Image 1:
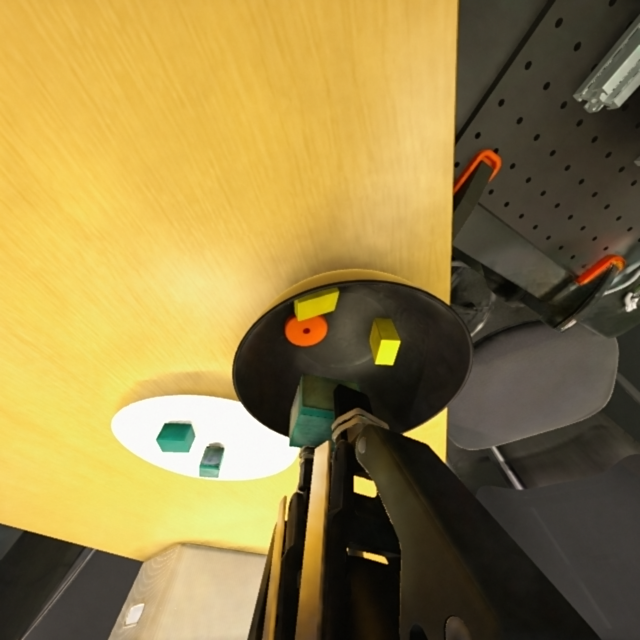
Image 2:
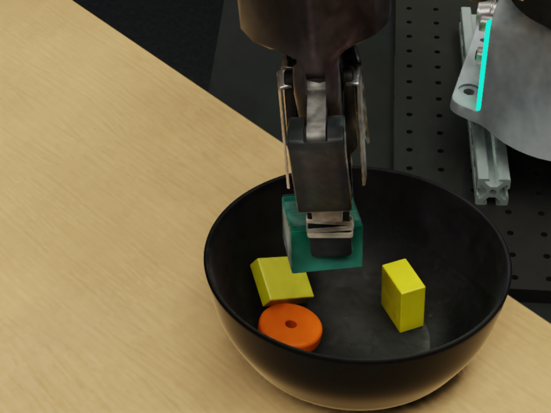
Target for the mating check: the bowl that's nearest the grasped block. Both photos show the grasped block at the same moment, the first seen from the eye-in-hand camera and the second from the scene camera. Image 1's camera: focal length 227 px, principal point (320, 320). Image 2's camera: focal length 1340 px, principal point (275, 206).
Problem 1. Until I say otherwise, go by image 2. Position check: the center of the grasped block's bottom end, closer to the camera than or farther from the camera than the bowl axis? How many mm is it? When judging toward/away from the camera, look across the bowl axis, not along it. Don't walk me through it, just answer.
10 mm closer

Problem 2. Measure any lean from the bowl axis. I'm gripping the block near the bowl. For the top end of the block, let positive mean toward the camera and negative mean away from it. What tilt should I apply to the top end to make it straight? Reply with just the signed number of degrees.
6

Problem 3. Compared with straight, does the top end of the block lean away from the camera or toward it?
away

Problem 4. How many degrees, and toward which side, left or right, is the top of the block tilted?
2 degrees, left

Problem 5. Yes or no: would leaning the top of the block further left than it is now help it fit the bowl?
no
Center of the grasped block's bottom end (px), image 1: (323, 397)
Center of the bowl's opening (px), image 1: (352, 386)
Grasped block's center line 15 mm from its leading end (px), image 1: (324, 415)
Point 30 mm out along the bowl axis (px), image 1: (359, 425)
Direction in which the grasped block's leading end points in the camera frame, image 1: [-0.06, -0.47, 0.88]
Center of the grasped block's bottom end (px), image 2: (321, 252)
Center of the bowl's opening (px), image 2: (357, 255)
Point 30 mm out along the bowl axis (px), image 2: (359, 213)
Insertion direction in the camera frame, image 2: [-0.01, 0.79, 0.61]
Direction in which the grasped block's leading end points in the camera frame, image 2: [0.02, 0.86, 0.52]
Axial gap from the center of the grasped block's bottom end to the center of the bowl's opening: 9 mm
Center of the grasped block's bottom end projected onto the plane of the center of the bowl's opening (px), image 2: (321, 264)
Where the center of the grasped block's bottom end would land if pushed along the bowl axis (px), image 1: (322, 386)

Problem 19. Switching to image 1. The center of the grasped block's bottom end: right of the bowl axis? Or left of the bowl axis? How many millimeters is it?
22 mm left
